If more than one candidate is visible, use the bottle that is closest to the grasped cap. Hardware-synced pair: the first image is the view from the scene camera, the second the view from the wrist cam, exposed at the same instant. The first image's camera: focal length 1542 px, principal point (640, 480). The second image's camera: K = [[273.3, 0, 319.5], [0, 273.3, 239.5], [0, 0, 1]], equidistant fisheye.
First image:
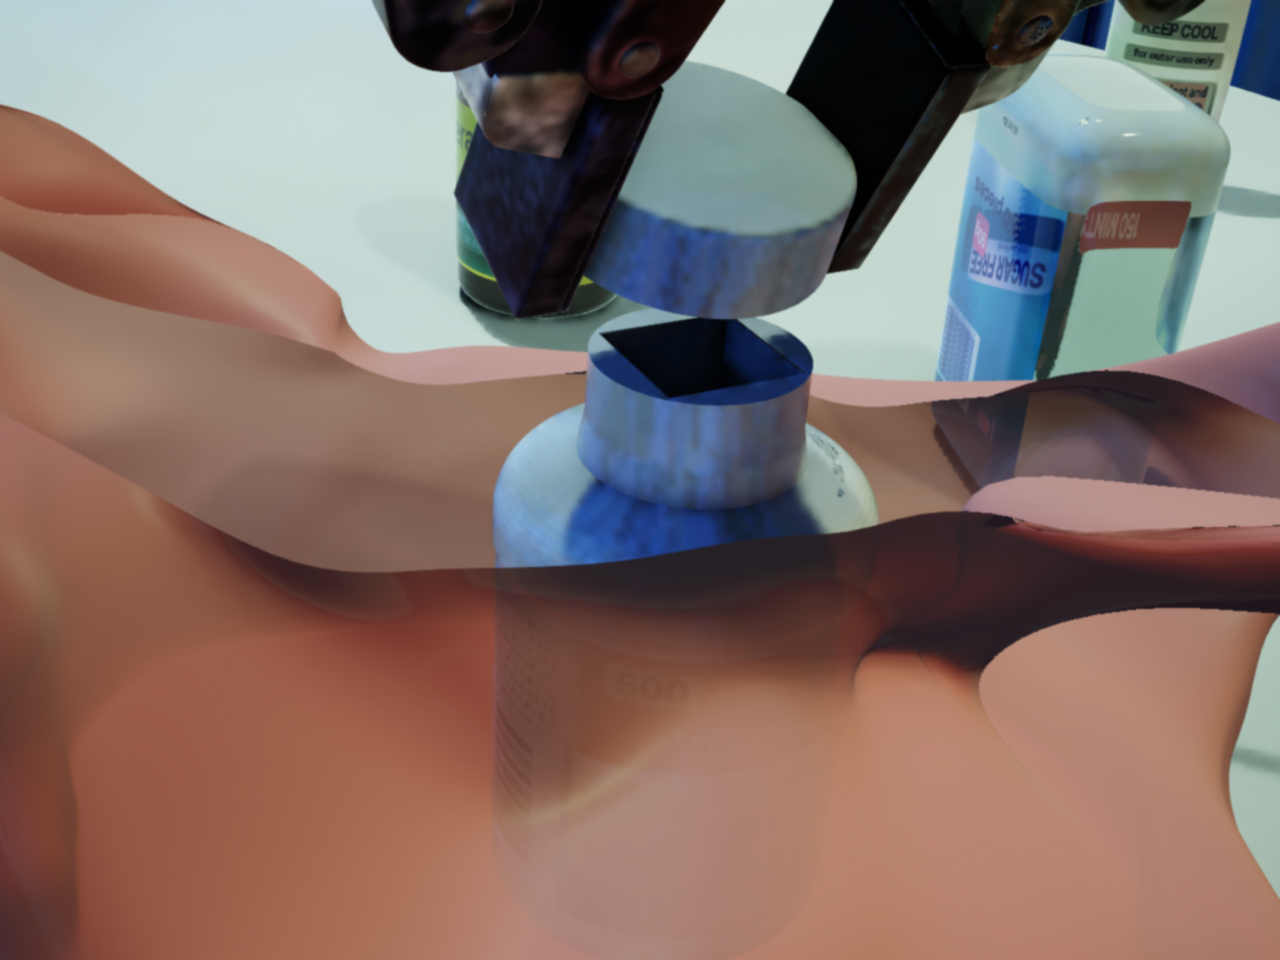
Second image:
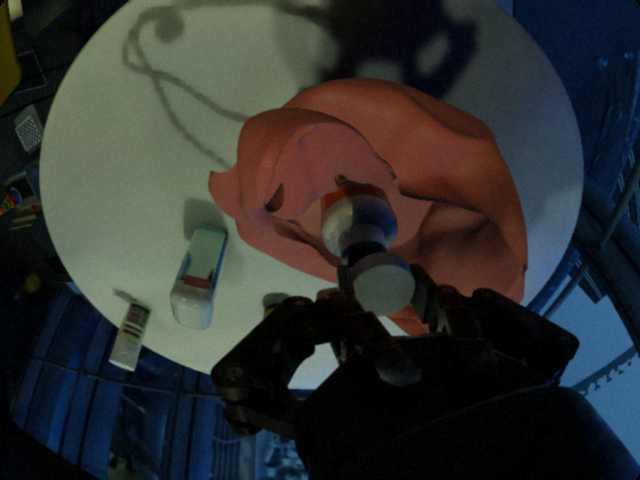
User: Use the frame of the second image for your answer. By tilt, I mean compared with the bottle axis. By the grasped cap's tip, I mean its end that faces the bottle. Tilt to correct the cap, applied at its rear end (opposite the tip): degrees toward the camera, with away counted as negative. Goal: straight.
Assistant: -15°
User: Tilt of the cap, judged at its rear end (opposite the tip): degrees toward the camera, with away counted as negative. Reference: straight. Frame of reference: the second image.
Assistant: 15°
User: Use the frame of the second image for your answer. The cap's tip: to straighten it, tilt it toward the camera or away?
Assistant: Toward, by 15°.
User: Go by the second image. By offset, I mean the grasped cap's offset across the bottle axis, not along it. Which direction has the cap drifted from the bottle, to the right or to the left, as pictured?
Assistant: It has drifted to the right.
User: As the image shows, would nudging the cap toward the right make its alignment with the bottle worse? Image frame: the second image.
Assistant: Yes
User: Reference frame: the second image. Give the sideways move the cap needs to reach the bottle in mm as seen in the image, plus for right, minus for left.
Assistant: -7 mm
